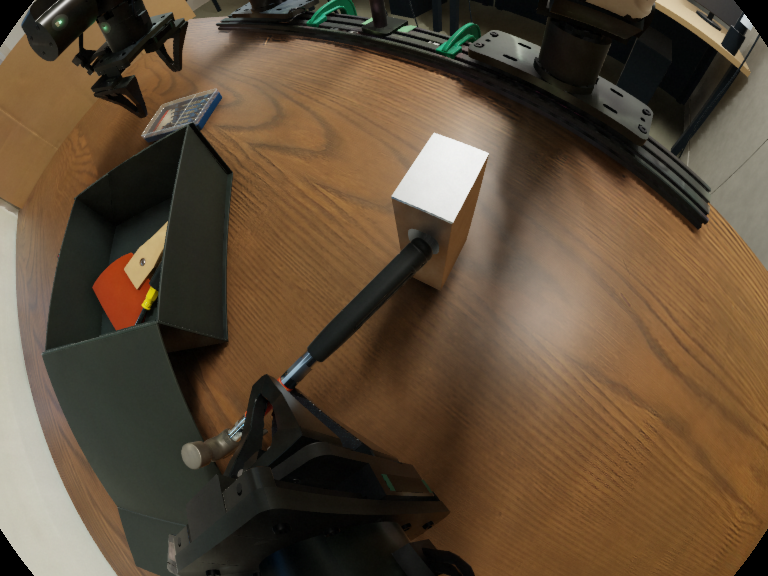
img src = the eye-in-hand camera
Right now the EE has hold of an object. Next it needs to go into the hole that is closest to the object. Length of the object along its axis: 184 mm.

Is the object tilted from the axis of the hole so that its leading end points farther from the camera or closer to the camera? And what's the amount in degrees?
14° closer
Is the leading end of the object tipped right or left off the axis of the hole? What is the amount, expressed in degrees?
16° right
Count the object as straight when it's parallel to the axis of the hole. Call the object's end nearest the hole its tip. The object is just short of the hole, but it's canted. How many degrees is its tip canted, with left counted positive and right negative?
-16°
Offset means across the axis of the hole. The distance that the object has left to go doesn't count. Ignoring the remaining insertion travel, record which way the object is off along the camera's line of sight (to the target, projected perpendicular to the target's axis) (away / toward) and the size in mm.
Toward, 5.6 mm
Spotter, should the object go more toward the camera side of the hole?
No
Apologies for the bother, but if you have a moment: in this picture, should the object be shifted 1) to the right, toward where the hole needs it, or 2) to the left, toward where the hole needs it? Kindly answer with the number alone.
2
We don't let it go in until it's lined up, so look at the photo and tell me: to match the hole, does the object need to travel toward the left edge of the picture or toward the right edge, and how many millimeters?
Toward the left edge, 2.2 mm
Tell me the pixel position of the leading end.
[427, 243]
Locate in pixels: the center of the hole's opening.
[423, 242]
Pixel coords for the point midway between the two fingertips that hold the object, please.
[274, 384]
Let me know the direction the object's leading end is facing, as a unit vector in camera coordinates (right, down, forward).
[0.71, -0.70, -0.05]
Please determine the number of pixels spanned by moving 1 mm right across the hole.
1.9
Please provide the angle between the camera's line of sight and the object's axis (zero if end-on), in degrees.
81
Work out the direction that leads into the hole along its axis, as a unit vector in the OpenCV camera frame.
[0.49, -0.85, 0.20]
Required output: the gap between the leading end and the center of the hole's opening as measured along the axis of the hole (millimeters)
2.1
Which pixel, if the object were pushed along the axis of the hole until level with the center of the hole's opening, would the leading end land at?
[429, 240]
